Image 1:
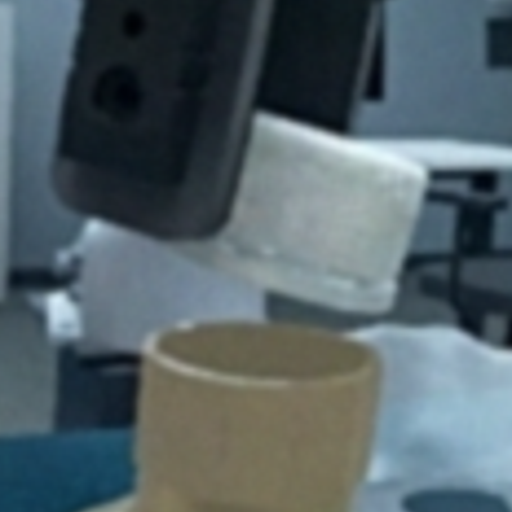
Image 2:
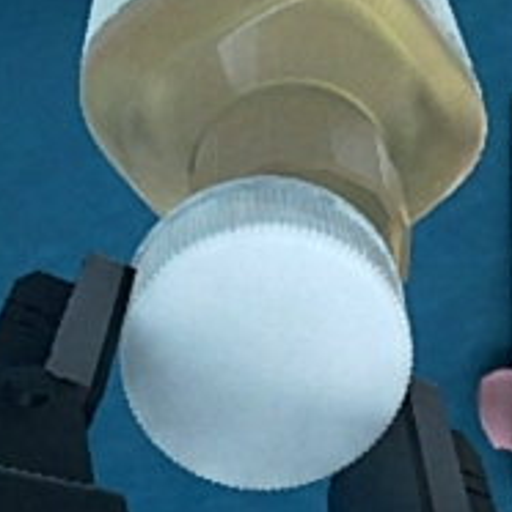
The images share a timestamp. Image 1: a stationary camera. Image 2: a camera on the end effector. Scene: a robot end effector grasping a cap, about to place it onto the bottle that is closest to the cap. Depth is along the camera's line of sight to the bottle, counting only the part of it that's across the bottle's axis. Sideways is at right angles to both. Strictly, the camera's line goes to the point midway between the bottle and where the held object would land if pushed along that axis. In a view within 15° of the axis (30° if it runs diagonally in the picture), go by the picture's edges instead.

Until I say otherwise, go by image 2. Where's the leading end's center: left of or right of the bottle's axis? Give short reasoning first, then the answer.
Leading end at (263, 309), bottle at (299, 256)
Gap along the axis ≈ 10.7 mm
Pushed straight on, it lands at (261, 265)
Its miss has a component of 38.3 px left
Scale that way ≈ 7.03 px/mm
Offset = 38.3 / 7.03 = 5.4 mm
Answer: Left
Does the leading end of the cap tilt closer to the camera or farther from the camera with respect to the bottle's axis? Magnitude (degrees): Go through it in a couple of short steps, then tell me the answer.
Leading end at (263, 309)
10 mm back along its center line: (265, 337)
If it were straight, that would be at (265, 355)
The difference has a component of 16.1 px closer to the camera
At about 6.11 px/mm, that's 16.1 / 6.11 = 2.6 mm
Its back end leans asin(2.6 / 10) = 15° that way, so its leading end points farther from the camera
Answer: Farther, 15 degrees
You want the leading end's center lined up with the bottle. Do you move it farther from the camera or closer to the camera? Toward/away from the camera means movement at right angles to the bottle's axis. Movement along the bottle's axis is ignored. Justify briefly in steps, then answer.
Image 2: leading end at (263, 309), bottle at (299, 256)
Image 1: leading end at (258, 261), bottle at (262, 349)
Let g be the gap along the axis, d the offset away from image 2's camera, and s the offset to the right in image 2
s ≈ -5.4 mm
In image 2 it looks 6.7 mm out along the axis: 0.56 g + 0.83 d + 0.02 s = 6.7
In image 1 it looks 11.6 mm out along the axis: 0.97 g - 0.03 d - 0.25 s = 11.6
Solving: g = 10.6 mm, d = 1.1 mm
Answer: Closer
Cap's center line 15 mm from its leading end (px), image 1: (293, 153)
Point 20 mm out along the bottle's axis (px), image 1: (274, 196)
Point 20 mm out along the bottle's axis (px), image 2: (307, 343)
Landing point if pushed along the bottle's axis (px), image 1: (252, 339)
